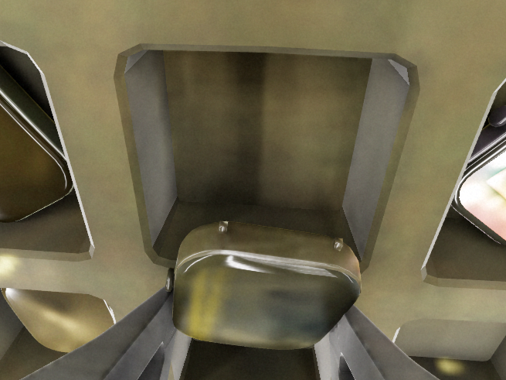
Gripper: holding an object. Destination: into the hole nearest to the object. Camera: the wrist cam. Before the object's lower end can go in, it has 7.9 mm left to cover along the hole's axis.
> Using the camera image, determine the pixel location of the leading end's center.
(259, 270)
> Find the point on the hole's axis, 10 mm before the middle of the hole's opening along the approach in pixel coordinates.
(257, 210)
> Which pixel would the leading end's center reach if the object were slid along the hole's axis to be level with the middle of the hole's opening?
(260, 248)
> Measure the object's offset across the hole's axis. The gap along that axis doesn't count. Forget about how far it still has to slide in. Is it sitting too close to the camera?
No
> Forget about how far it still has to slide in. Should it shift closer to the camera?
Yes
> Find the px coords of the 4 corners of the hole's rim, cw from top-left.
(108, 41), (429, 55), (362, 280), (148, 267)
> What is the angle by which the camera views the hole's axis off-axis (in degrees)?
37
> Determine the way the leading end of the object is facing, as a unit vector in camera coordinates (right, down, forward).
[0.06, -0.79, 0.61]
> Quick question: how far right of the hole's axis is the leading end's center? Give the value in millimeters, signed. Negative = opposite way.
+1.0
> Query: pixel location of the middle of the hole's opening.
(259, 183)
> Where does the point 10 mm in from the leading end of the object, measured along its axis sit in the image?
(257, 306)
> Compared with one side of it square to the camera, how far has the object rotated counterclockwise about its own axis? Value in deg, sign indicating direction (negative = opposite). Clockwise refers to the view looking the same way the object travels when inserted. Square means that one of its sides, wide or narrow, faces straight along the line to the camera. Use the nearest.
-10
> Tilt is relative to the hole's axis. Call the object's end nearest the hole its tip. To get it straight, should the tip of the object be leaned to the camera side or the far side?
Lean it 13° to the far side.
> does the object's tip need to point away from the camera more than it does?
yes
